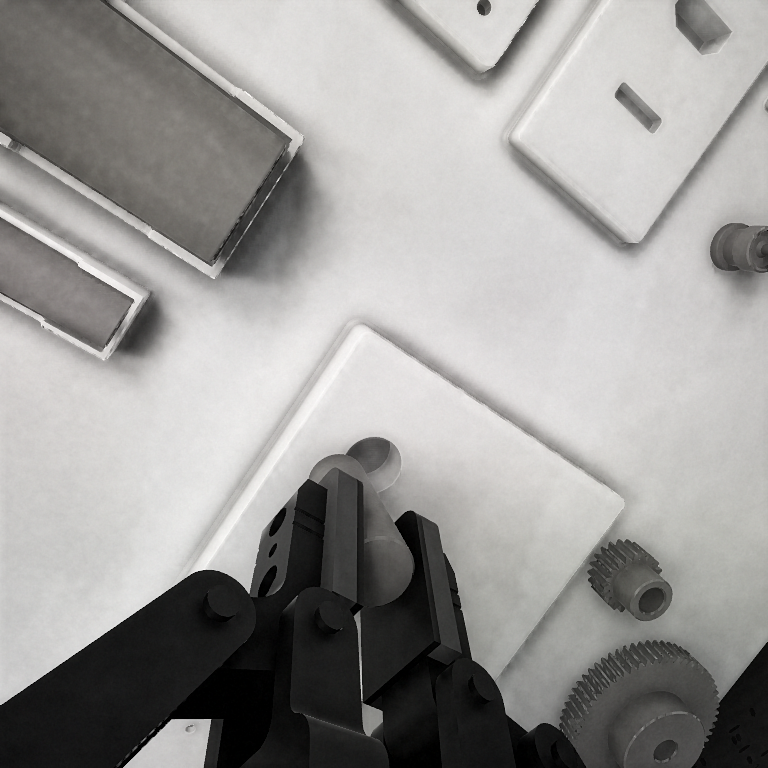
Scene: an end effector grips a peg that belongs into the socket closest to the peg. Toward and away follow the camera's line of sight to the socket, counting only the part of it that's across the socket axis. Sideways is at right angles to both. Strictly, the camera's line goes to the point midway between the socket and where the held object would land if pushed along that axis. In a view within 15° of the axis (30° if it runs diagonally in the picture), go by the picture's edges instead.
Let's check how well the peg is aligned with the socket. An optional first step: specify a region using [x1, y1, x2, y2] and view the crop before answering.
[220, 390, 450, 620]
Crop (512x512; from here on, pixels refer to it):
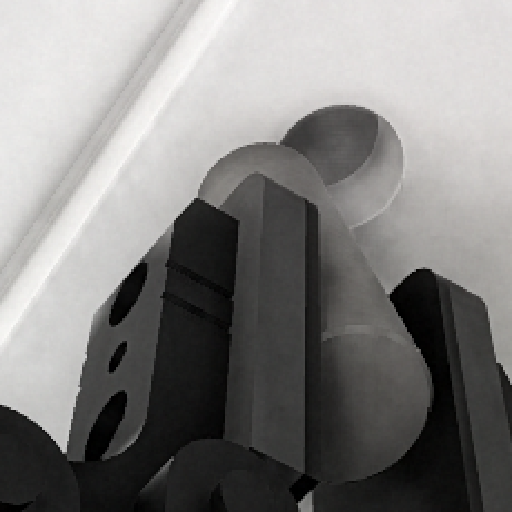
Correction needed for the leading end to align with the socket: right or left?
Right
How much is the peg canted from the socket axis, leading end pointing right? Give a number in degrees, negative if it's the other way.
-1
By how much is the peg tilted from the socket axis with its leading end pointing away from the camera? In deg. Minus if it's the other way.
+1
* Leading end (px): [259, 202]
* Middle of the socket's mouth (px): [339, 168]
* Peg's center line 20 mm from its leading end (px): [289, 270]
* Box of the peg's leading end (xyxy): [196, 141, 322, 261]
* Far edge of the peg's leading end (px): [285, 254]
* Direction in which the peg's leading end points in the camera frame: [-0.24, -0.23, 0.94]
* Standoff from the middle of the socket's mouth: 0.5 mm
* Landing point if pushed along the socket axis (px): [259, 200]
